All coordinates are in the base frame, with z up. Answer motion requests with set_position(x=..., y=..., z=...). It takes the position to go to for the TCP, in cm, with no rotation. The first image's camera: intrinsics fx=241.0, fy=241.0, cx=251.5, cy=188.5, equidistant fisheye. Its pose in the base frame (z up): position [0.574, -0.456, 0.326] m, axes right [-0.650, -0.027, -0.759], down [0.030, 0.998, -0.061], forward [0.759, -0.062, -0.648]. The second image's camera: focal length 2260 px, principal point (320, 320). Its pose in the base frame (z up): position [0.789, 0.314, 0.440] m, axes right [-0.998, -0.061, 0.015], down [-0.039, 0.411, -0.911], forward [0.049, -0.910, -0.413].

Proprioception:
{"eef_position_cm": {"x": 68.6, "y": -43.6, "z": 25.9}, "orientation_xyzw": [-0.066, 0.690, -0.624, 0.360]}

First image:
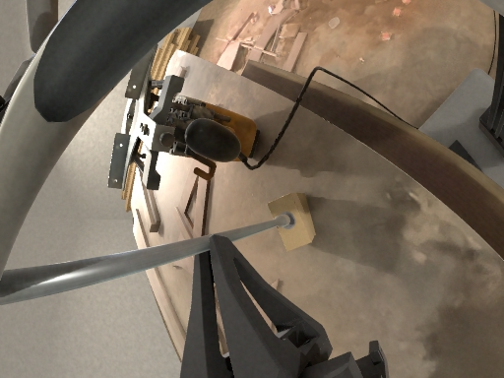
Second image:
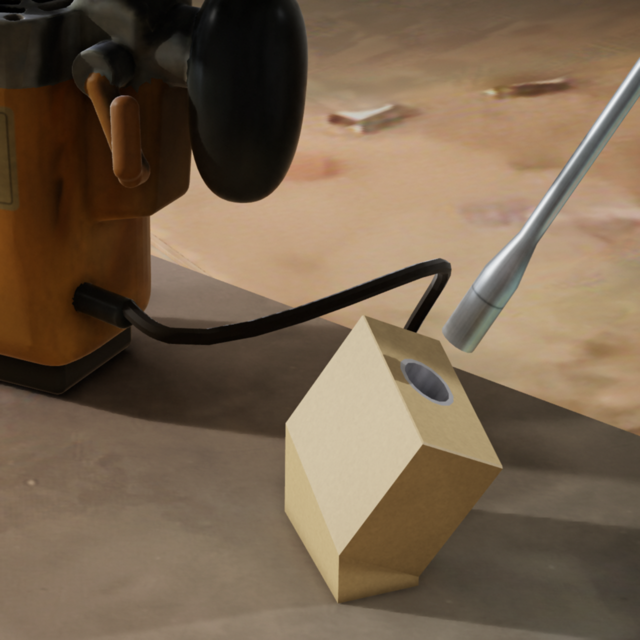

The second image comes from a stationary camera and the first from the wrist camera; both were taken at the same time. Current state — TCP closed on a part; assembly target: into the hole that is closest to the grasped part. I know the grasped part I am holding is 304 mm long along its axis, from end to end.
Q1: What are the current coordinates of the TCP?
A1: {"x": 68.6, "y": -43.6, "z": 25.9}
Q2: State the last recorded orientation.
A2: [-0.066, 0.690, -0.624, 0.360]
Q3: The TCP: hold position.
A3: set_position(x=68.6, y=-43.6, z=25.9)
